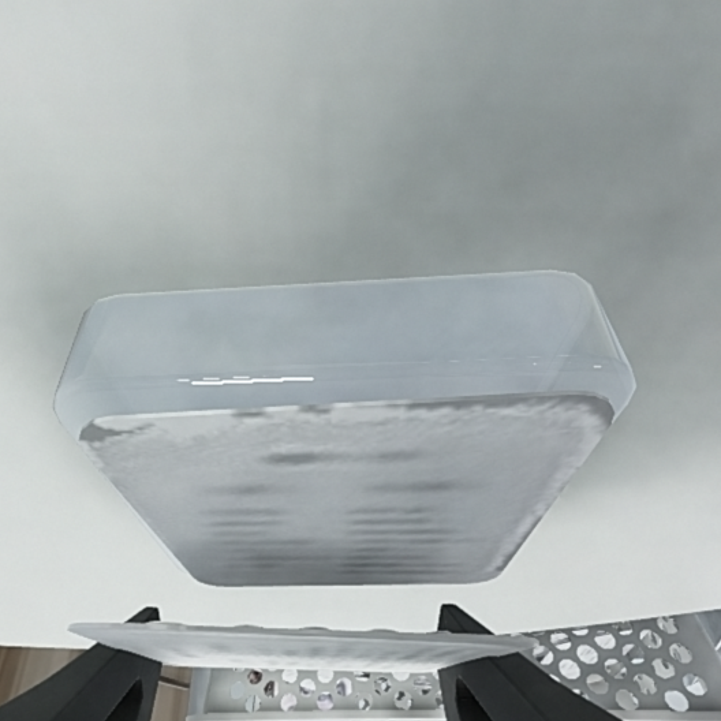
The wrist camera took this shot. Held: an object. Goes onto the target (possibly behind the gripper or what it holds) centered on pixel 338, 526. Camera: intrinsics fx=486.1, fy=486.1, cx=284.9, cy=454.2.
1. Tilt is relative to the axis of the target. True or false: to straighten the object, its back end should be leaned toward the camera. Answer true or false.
true

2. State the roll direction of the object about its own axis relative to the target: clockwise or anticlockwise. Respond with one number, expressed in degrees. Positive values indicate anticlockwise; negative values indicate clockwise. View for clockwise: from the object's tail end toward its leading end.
-7

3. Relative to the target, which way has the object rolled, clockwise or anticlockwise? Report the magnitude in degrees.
7° clockwise

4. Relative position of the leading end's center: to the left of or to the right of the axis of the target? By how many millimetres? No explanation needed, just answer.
7.5 mm left

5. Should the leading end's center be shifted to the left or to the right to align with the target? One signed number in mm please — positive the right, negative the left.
+7.5

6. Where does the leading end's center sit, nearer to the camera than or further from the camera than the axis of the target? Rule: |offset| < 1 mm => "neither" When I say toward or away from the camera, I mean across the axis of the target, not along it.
Further

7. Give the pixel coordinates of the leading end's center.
(296, 639)

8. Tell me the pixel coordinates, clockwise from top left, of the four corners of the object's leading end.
(129, 615), (470, 624), (404, 655), (187, 648)

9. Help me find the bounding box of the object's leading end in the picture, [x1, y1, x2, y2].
[129, 615, 470, 655]

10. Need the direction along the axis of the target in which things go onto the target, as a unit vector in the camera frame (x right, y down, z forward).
[0.02, -0.84, 0.54]

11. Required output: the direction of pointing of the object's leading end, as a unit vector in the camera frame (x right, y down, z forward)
[0.03, -0.89, 0.46]

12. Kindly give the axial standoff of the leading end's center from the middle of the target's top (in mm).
13.8

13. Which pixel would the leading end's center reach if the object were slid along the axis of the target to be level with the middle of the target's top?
(297, 568)
